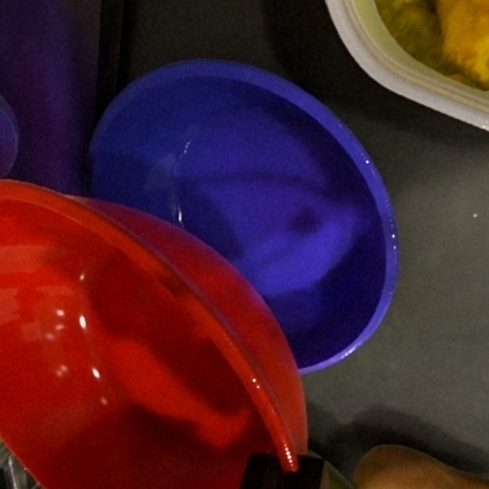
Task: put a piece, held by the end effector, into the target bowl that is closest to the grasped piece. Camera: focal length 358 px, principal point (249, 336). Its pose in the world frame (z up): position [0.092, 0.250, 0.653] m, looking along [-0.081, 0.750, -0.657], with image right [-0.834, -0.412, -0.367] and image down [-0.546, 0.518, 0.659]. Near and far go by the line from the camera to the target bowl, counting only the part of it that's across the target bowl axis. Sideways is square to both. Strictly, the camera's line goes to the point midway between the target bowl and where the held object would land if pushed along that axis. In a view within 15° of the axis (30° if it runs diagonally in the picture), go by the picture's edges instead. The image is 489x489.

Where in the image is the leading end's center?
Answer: (178, 355)
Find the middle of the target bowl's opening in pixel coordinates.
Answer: (225, 261)
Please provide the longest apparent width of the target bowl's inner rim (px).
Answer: 327 px
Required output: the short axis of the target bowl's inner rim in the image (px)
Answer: 252 px
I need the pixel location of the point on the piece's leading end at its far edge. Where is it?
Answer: (136, 403)
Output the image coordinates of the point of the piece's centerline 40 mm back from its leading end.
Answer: (101, 416)
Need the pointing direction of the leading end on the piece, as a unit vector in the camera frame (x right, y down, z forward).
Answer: [0.46, -0.45, 0.76]
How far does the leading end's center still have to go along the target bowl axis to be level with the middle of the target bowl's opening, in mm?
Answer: 42.3 mm
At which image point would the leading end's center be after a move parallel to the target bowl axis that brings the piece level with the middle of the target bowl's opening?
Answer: (222, 294)
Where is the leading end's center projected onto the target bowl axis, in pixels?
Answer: (177, 321)
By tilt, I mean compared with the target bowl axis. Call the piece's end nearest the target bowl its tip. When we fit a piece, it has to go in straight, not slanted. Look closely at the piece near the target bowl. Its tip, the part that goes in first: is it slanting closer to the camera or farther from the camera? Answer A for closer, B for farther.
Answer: B
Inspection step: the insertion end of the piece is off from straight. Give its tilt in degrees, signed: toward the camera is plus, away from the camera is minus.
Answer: -7°
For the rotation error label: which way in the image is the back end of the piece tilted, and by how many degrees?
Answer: Left, 12°
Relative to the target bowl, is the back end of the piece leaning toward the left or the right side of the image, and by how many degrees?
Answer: Toward the left side, 12 degrees
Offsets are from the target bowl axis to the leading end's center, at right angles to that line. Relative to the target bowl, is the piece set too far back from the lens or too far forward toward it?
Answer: Too far back from the lens, 17.4 mm.
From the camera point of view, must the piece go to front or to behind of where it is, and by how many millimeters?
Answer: To front, 17.4 mm
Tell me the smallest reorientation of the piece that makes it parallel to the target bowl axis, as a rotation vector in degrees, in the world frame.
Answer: [-8, -12, 0]
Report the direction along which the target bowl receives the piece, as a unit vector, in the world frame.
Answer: [0.00, 0.00, -1.00]
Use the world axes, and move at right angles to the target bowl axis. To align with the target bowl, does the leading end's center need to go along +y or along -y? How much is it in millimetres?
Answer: -y, 18.1 mm
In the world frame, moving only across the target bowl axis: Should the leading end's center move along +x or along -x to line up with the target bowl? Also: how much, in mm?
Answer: +x, 6.3 mm
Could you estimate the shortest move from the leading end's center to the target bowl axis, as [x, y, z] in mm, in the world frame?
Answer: [6.3, -18.1, 0.0]
